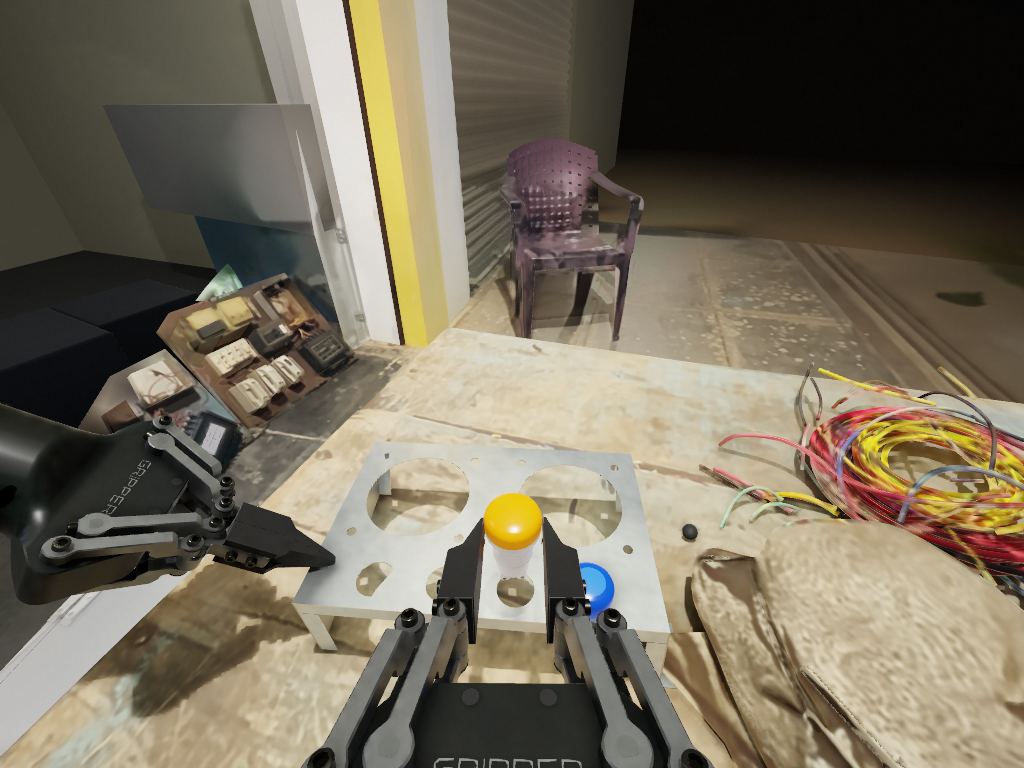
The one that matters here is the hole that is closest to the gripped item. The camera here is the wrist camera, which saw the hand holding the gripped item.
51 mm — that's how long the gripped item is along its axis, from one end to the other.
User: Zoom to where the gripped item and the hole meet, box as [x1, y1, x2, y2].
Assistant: [450, 500, 600, 650]
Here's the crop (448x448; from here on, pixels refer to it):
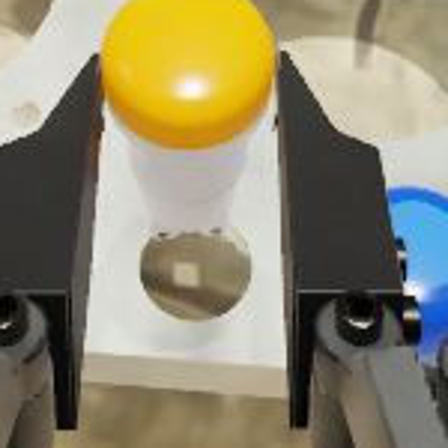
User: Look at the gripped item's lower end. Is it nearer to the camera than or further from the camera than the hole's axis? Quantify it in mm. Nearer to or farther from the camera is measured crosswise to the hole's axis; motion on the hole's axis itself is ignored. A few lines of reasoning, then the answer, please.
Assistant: Leading end at x=186, y=210, hole at x=195, y=265
Gap along the axis ≈ 21.9 mm
Pushed straight in, it lands at x=187, y=278
Its miss has a component of 13.7 px nearer to the camera
Scale that way ≈ 5.09 px/mm
Offset = 13.7 / 5.09 = 2.7 mm
Answer: 2.7 mm nearer
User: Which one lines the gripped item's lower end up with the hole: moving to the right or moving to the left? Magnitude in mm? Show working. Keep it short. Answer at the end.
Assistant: Leading end at x=186, y=210, hole at x=195, y=265
Gap along the axis ≈ 21.9 mm
Pushed straight in, it lands at x=187, y=278
Its miss has a component of 8.2 px to the left
Scale that way ≈ 5.29 px/mm
Offset = 8.2 / 5.29 = 1.6 mm
Answer: 1.6 mm right
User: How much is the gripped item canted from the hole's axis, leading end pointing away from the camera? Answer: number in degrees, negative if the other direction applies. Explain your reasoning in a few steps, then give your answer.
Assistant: If it were straight, the gripped item would be seen about 32° from end-on
It's seen about 30° from end-on
Its top leans 32 - 30 = 2° nearer to the camera, so its leading end points further from the camera
Answer: 2
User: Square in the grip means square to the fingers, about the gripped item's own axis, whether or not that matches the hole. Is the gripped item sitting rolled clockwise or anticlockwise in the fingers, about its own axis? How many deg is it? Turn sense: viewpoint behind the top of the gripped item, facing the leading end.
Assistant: 5° anticlockwise
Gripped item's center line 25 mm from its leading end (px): x=187, y=129
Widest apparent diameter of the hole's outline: 114 px
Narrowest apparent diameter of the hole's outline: 108 px
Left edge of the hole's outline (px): x=138, y=265
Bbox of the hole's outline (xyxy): [139, 213, 252, 321]
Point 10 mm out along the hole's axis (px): x=195, y=234
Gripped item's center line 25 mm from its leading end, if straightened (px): x=186, y=123
